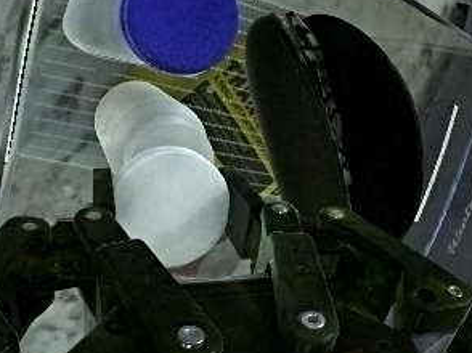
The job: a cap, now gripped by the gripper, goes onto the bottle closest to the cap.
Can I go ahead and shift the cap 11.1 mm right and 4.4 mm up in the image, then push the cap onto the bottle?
Not yet. Tilt the cap's tail end 5.5 deg right and 5.8 deg down in the image, pivoting on its leading end. Then make that move, and slide it straight on.
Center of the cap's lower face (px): [166, 203]
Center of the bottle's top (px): [173, 166]
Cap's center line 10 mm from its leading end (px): [171, 211]
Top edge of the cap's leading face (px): [168, 145]
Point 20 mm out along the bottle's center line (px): [186, 183]
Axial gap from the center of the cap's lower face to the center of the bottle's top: 28.5 mm
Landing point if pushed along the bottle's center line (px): [149, 176]
